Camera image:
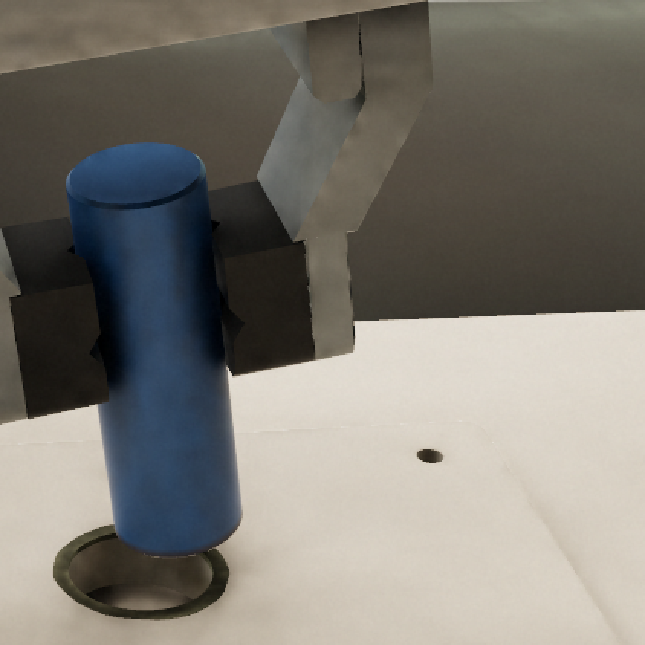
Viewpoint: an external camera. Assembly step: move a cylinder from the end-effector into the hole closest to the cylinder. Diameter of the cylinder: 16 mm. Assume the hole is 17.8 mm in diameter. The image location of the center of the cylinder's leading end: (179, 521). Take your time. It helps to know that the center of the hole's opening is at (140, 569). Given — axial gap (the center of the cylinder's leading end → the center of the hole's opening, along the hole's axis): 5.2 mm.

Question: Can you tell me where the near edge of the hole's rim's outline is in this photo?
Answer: (137, 610)

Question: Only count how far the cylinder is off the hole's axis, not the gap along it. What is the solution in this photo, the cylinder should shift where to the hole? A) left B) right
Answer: A

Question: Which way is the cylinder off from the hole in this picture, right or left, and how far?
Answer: Right, 4.3 mm

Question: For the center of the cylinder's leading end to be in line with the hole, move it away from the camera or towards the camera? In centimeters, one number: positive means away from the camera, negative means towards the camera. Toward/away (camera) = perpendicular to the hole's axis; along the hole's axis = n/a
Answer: -0.33

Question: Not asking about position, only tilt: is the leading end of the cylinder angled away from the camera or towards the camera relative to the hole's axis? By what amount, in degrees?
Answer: Away, 5 degrees

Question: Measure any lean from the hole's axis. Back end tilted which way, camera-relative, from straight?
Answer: Toward the camera.

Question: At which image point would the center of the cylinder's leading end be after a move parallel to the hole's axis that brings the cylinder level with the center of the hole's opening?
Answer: (176, 557)

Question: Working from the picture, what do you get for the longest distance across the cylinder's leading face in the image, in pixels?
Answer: 129 px

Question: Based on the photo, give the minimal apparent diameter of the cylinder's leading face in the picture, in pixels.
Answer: 75 px

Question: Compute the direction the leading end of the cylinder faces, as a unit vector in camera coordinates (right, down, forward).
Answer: [0.06, 0.86, 0.50]

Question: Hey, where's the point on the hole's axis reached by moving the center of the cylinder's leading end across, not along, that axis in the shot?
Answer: (143, 533)

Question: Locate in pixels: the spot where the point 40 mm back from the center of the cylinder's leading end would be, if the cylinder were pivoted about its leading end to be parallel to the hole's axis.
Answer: (200, 228)
